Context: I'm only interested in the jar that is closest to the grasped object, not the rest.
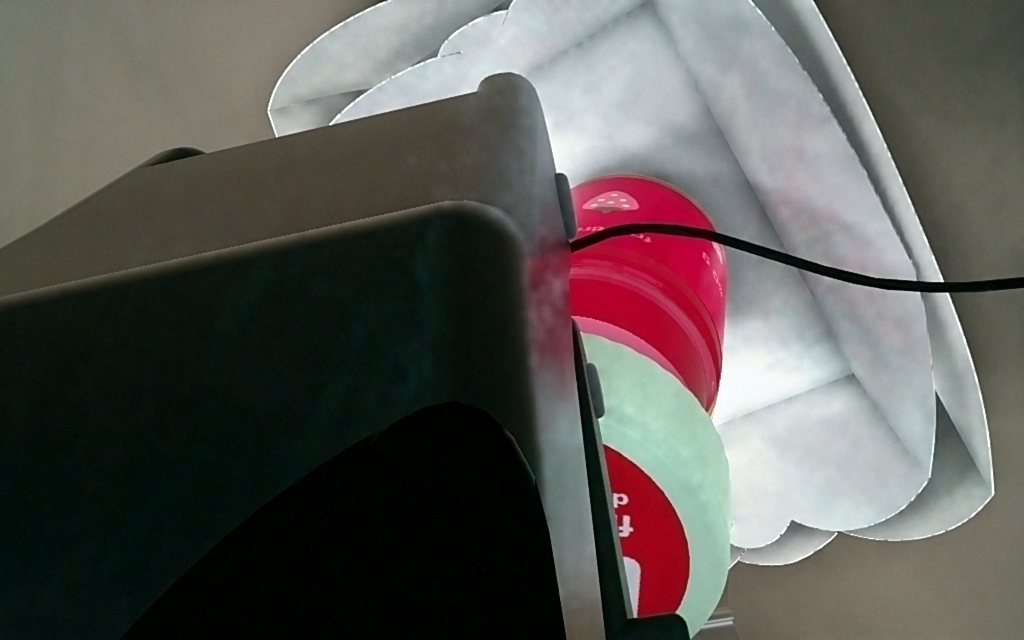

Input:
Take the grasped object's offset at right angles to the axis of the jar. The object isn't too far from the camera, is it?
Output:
No, it isn't.

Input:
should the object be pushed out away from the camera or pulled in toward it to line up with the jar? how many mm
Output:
pushed out away from the camera, 3 mm

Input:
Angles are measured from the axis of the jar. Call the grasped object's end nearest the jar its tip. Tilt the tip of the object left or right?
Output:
Right
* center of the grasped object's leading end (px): [556, 477]
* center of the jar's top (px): [570, 432]
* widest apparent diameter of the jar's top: 262 px
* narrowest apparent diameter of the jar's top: 216 px
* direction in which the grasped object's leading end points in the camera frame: [0.22, -0.43, 0.87]
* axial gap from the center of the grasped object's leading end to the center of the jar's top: 17 mm
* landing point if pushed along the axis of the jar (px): [576, 421]
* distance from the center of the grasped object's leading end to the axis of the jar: 3 mm
